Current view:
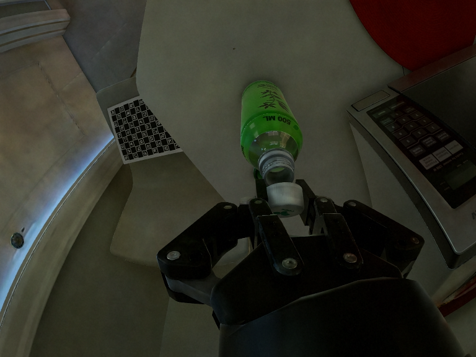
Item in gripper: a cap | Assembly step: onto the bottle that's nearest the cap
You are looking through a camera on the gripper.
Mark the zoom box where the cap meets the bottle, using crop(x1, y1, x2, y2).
crop(230, 140, 330, 240)
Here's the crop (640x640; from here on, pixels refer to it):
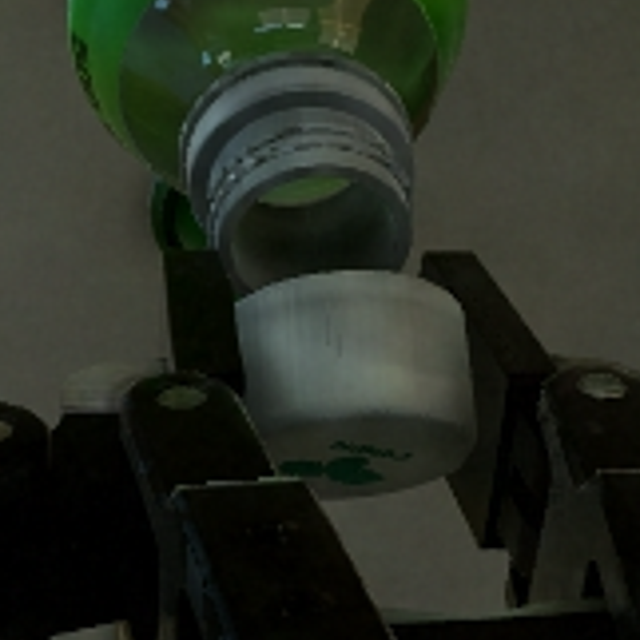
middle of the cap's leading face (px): (338, 324)
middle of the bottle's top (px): (315, 245)
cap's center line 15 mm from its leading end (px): (348, 444)
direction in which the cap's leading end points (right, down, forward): [0.02, -0.88, 0.48]
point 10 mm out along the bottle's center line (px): (324, 297)
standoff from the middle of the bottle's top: 15 mm
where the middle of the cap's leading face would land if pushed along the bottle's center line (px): (323, 243)
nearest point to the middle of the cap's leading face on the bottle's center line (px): (330, 326)

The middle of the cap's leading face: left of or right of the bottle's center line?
right

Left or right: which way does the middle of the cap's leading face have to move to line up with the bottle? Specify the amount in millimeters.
left, 1 mm

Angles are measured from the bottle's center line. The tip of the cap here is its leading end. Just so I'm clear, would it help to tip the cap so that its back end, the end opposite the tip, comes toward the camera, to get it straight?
Yes

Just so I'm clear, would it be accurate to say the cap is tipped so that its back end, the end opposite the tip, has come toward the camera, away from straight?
No

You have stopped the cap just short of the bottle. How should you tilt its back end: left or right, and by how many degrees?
Right, 5°

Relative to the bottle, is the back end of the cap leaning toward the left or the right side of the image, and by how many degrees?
Toward the left side, 5 degrees
